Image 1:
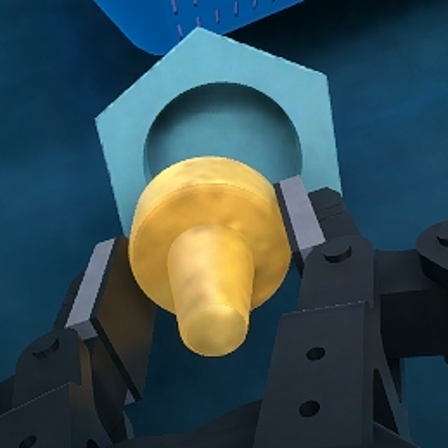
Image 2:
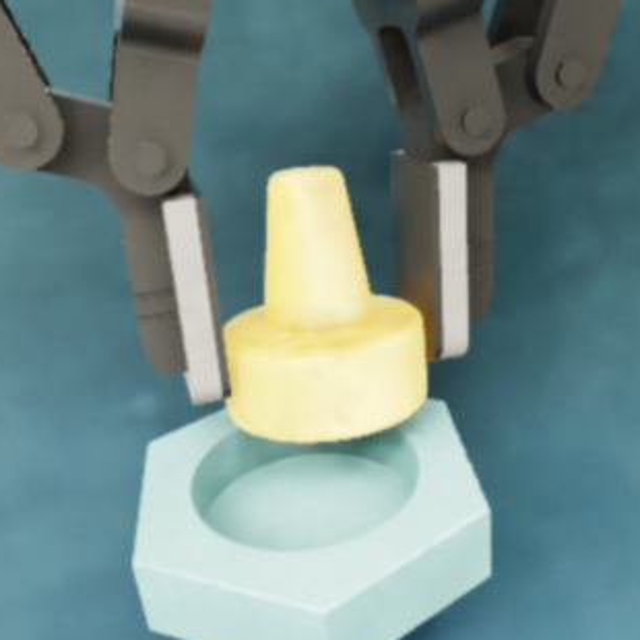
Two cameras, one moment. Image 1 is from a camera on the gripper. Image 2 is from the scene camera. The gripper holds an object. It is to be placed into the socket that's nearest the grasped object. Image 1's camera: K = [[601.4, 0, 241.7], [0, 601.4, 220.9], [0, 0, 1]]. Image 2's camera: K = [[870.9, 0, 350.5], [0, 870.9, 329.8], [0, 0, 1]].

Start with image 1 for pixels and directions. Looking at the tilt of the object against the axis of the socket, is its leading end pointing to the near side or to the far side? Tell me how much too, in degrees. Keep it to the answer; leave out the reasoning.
near side, 10 degrees
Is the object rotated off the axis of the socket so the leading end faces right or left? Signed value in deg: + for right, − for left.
0
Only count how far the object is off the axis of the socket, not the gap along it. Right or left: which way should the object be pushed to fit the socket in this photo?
It should be pushed to the right.
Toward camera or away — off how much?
15 mm away from the camera.
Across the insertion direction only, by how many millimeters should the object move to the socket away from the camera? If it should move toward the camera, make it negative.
-15 mm
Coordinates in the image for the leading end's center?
[209, 223]
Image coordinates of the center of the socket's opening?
[223, 163]
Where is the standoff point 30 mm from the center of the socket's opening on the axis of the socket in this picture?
[226, 194]
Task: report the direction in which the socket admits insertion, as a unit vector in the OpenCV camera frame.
[-0.05, -0.31, 0.95]
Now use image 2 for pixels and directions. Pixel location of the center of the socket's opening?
[304, 471]
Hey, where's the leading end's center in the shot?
[328, 402]
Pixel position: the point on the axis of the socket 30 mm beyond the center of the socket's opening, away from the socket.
[285, 327]
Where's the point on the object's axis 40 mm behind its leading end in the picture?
[307, 198]
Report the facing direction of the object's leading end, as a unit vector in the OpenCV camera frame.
[0.09, 0.95, 0.30]
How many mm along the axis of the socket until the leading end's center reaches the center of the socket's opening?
5 mm
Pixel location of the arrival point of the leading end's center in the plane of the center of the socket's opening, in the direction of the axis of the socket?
[330, 425]
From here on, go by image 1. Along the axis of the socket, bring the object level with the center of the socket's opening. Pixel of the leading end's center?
[209, 217]
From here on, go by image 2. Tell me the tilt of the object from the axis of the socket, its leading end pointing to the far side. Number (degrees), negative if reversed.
-10
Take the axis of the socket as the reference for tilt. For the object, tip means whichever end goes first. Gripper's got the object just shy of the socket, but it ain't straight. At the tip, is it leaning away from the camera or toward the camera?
Toward
